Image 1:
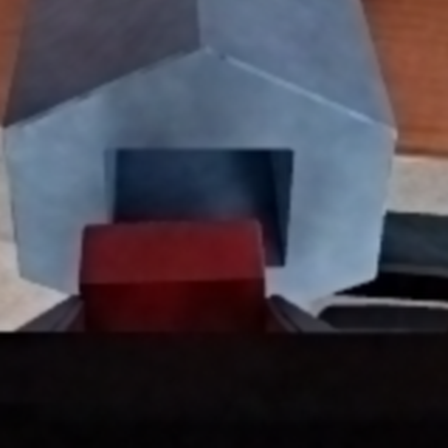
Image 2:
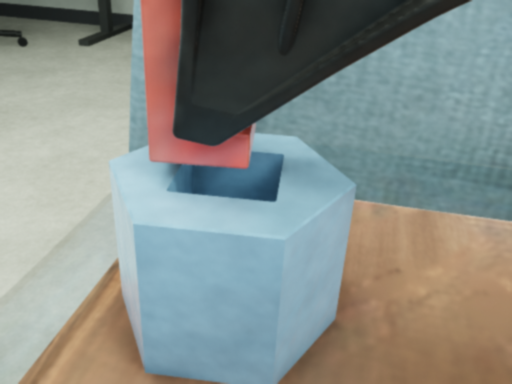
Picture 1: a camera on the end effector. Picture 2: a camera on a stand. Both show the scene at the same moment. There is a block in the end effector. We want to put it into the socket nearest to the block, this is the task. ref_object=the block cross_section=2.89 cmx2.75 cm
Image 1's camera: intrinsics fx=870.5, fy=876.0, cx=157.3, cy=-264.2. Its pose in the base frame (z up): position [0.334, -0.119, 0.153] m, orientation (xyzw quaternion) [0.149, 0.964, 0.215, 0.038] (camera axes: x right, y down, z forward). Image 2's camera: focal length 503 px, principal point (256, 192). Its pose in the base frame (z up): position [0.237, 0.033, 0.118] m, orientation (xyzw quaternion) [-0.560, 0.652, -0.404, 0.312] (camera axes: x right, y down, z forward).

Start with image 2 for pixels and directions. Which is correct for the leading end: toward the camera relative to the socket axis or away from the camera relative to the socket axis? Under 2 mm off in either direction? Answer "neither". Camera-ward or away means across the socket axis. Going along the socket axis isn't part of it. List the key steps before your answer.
Image 2: leading end at (206, 145), socket at (230, 171)
Image 1: leading end at (175, 274), socket at (197, 210)
Let g be the gap along the axis, d the offset away from image 2's camera, and s the offset to the right in image 2
s ≈ -7.1 mm
In image 2 it looks 7.5 mm out along the axis: 0.9 g + 0.44 d + 0.01 s = 7.5
In image 1 it looks -4.2 mm across the axis (right is positive): -0.99 d - 0.15 s = -4.2
Solving: g = 5.8 mm, d = 5.3 mm
=> Away
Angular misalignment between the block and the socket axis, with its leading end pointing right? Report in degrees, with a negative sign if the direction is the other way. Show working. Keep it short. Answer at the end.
Leading end at (206, 145)
10 mm back along its center line: (206, 113)
If it were straight, that would be at (206, 113)
The difference has a component of 0.1 px right
At about 3.47 px/mm, that's 0.1 / 3.47 = 0.0 mm
Its rear end leans asin(0.0 / 10) = 0° that way
=> 0
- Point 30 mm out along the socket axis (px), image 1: (204, 407)
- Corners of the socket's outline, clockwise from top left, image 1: (102, 148), (294, 148), (285, 267), (109, 267)
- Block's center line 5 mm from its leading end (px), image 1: (175, 303)
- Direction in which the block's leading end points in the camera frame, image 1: [0.01, -0.42, 0.91]
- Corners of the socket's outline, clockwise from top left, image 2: (192, 145), (284, 154), (276, 202), (165, 191)
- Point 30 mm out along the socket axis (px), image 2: (232, 70)
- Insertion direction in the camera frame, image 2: [-0.05, 0.88, 0.48]
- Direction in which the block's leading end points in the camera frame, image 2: [-0.05, 0.88, 0.48]
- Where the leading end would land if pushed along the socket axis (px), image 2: (206, 163)
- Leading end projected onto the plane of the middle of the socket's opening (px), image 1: (175, 241)
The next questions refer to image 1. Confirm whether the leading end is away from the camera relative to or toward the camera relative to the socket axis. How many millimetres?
Away, 7.9 mm
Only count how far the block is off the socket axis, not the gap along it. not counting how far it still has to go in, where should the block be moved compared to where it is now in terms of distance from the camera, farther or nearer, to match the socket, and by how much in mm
nearer, 7.9 mm
